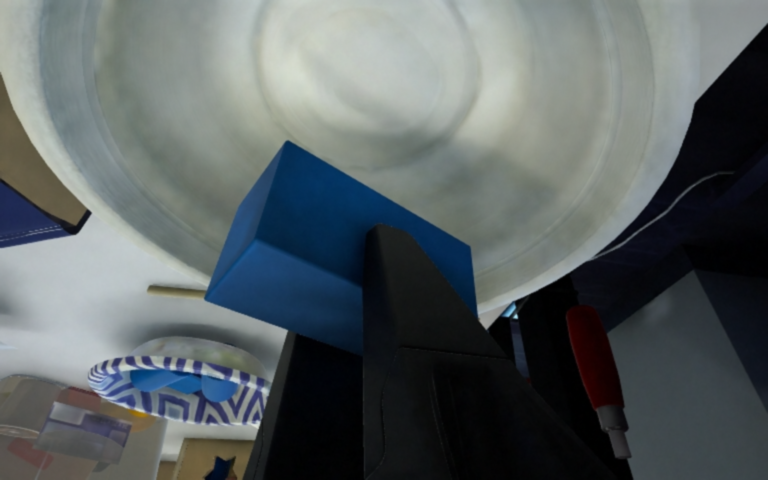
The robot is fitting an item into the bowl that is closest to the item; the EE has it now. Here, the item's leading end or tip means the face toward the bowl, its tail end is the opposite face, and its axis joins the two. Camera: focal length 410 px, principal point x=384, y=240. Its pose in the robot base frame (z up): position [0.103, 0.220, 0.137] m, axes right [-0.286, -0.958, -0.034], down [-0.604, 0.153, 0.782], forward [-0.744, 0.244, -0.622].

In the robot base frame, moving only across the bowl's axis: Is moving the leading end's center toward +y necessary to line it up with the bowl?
No

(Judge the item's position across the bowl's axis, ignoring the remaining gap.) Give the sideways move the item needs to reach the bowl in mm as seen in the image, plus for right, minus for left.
-3 mm
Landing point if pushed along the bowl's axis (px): x=359, y=219

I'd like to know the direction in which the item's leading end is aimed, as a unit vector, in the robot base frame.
[-0.02, -0.01, -1.00]
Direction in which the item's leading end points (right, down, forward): [0.05, -0.77, 0.63]
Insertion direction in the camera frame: [0.03, -0.78, 0.62]

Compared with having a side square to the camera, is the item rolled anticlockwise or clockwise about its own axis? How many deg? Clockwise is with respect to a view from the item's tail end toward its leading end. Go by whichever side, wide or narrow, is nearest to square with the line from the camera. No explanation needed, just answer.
30° clockwise

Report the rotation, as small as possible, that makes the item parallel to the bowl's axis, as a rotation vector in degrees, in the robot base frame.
[1, -1, 0]

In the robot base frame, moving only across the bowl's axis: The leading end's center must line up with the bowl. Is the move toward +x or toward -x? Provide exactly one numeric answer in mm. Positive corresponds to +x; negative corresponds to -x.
11

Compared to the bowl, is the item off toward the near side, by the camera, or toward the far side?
Toward the far side, 11 mm.

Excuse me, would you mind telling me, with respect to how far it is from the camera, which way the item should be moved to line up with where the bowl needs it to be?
Nearer the camera
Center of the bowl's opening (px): x=352, y=191
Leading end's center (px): x=359, y=226

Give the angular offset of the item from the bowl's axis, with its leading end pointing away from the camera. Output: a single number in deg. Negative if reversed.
1

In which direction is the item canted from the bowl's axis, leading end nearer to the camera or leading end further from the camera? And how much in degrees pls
1° further
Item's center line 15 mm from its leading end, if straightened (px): x=355, y=270
